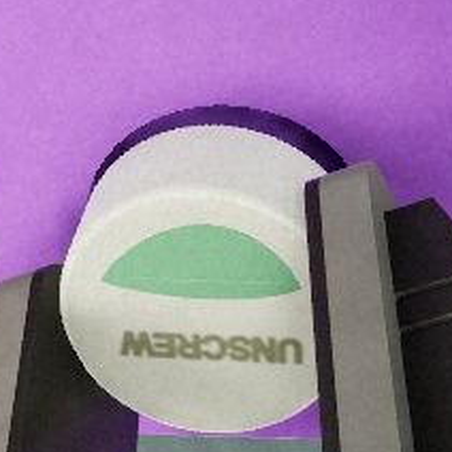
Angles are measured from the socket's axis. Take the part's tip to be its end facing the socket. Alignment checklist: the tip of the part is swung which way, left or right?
right
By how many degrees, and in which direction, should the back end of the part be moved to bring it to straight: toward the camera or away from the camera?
3°, away from the camera
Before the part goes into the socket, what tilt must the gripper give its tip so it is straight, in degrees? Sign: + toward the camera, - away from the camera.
+3°
